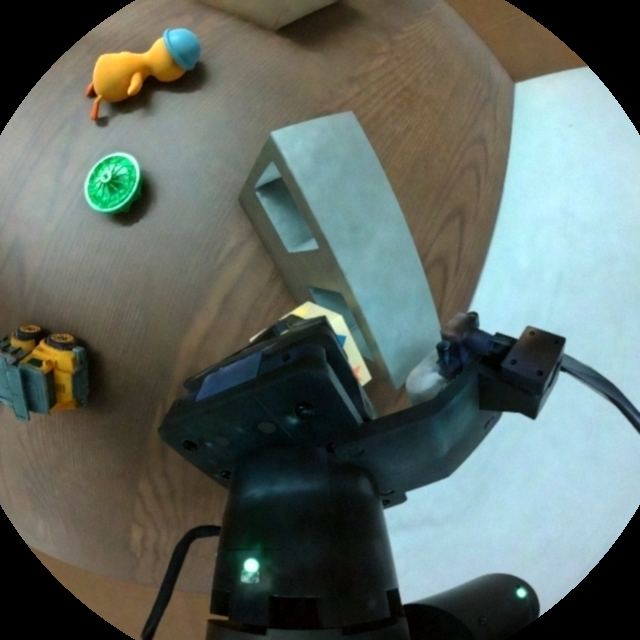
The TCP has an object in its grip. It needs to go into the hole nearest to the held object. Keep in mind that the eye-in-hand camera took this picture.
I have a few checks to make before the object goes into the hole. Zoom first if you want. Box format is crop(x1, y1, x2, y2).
crop(250, 220, 440, 410)
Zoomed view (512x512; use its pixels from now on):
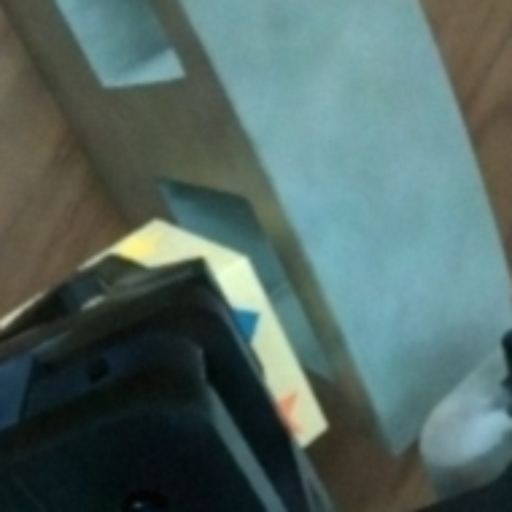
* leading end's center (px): (240, 317)
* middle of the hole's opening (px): (239, 273)
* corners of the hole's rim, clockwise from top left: (151, 175), (247, 195), (337, 384), (233, 325)
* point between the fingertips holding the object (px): (144, 351)

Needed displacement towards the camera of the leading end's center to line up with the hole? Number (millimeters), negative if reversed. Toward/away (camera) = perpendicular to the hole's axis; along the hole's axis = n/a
2.9

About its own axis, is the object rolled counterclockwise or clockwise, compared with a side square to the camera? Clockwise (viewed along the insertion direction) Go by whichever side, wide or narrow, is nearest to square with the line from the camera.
clockwise

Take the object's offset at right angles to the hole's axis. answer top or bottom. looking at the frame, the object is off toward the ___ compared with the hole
bottom

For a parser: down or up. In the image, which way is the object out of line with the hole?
down

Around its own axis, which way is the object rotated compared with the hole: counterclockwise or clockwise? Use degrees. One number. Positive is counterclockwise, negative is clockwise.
-0.8
